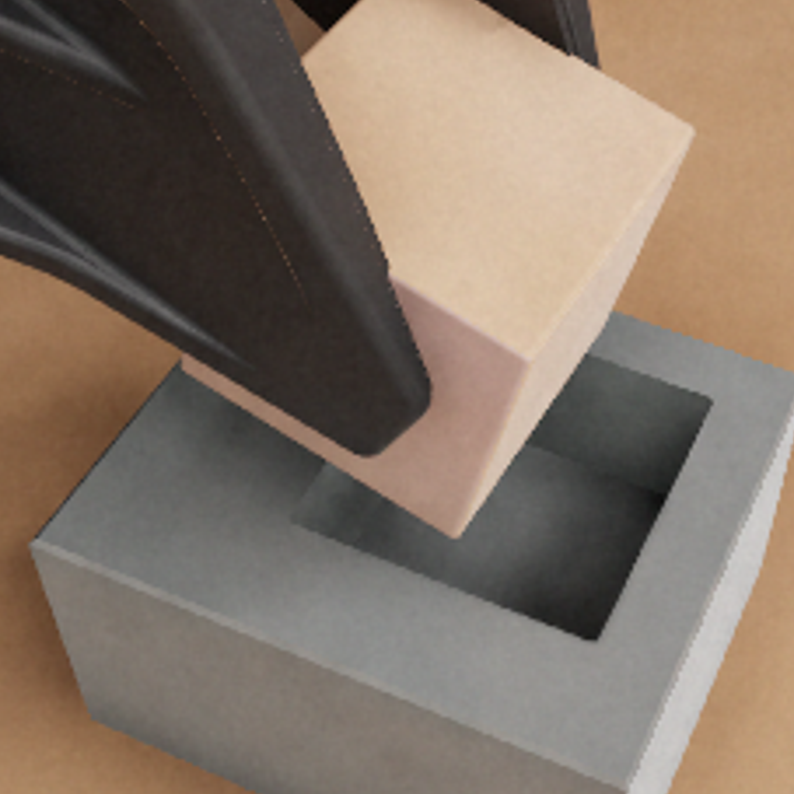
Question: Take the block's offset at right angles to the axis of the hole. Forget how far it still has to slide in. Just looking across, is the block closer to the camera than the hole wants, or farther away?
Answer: farther away
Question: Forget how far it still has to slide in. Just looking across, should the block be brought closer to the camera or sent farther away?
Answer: closer
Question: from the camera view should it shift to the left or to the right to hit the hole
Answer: to the right
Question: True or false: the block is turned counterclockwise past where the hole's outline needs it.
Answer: False
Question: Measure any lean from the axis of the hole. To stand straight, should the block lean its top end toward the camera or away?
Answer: away
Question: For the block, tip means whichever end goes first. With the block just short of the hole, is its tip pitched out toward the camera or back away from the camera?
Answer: Back away from the camera
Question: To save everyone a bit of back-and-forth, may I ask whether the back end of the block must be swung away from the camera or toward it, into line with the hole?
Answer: Away
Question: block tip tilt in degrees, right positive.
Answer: -11
